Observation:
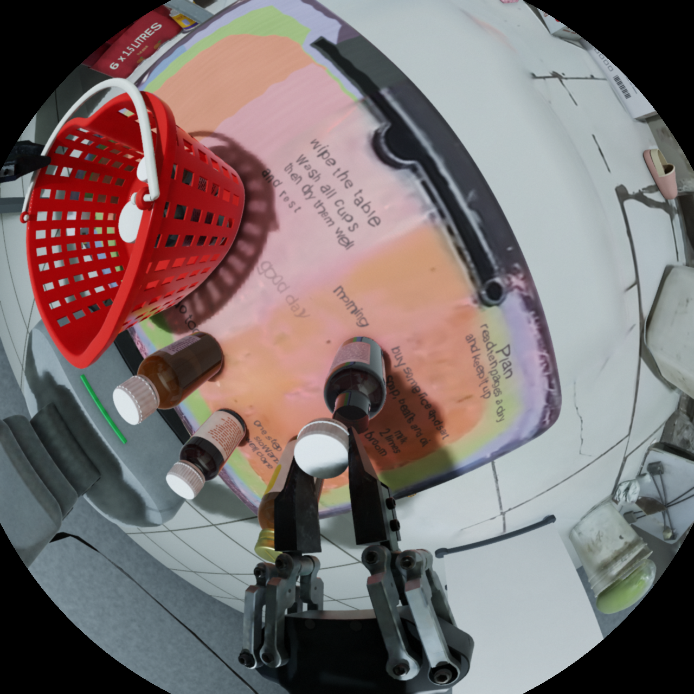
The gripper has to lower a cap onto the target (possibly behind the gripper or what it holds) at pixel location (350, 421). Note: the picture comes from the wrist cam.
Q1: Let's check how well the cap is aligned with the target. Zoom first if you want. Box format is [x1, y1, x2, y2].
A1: [250, 380, 380, 510]
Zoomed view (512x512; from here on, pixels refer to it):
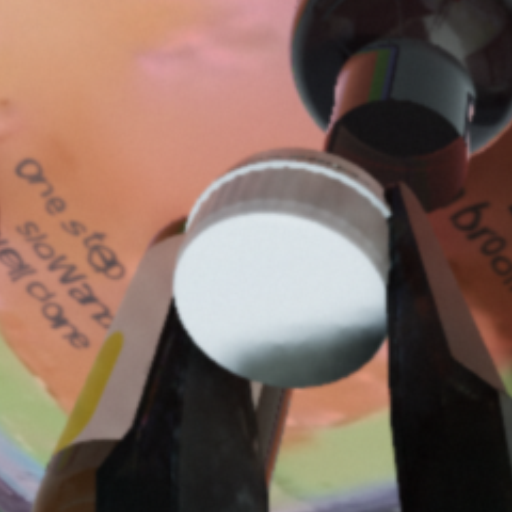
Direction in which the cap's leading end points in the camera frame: [0.10, -0.21, 0.97]
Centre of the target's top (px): [395, 161]
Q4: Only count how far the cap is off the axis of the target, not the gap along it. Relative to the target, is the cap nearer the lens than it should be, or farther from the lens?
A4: Farther
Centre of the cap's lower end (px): [302, 236]
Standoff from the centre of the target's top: 13.6 mm
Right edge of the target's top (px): [467, 175]
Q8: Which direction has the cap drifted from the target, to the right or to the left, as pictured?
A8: It has drifted to the left.
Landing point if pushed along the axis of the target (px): [317, 178]
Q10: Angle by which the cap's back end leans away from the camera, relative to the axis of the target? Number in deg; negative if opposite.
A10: -6.5
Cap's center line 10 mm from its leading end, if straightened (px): [289, 284]
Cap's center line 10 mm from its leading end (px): [289, 277]
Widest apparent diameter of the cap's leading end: 207 px
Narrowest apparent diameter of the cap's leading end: 169 px
